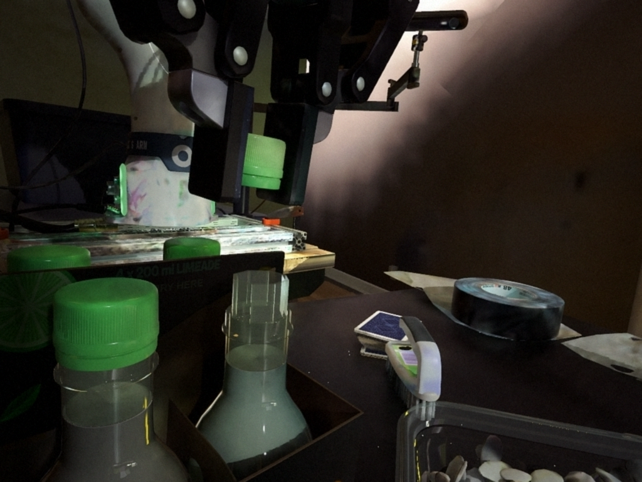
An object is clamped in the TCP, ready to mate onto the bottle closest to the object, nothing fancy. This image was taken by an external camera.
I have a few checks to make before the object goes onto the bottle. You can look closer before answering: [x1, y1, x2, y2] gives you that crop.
[110, 40, 380, 310]
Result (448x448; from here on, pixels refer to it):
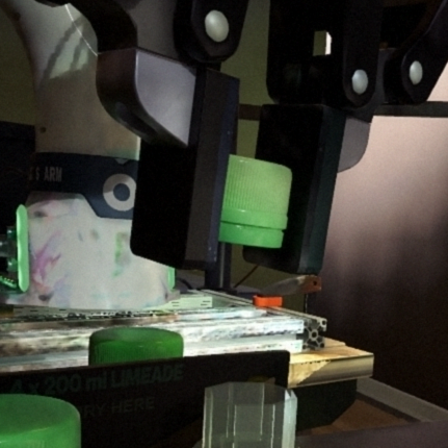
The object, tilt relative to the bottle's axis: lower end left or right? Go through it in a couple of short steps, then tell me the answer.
Lower end at (226, 238)
10 mm back along its center line: (232, 194)
If it were straight, that would be at (228, 193)
The difference has a component of 3.8 px right
At about 4.56 px/mm, that's 3.8 / 4.56 = 0.8 mm
Its top leans asin(0.8 / 10) = 5° that way, so its lower end points left
Answer: Left
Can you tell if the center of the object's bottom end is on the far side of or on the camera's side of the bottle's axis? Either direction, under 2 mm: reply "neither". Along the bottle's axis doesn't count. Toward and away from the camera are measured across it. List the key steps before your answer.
Lower end at (226, 238), bottle at (250, 393)
Gap along the axis ≈ 32.6 mm
Pushed straight on, it lands at (219, 379)
Its miss has a component of 13.0 px away from the camera
Scale that way ≈ 1.13 px/mm
Offset = 13.0 / 1.13 = 11.5 mm
Answer: Far side
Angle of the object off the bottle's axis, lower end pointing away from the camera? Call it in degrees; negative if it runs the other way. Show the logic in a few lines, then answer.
If it were straight, the object would be seen about 88° from end-on
It's seen about 86° from end-on
Its top leans 88 - 86 = 2° towards the camera, so its lower end points away from the camera
Answer: +2
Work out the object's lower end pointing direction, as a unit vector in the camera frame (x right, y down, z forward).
[-0.16, 0.97, 0.17]
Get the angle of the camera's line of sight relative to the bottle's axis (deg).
75
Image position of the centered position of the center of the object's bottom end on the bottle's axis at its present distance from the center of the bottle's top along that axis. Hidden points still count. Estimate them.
(258, 243)
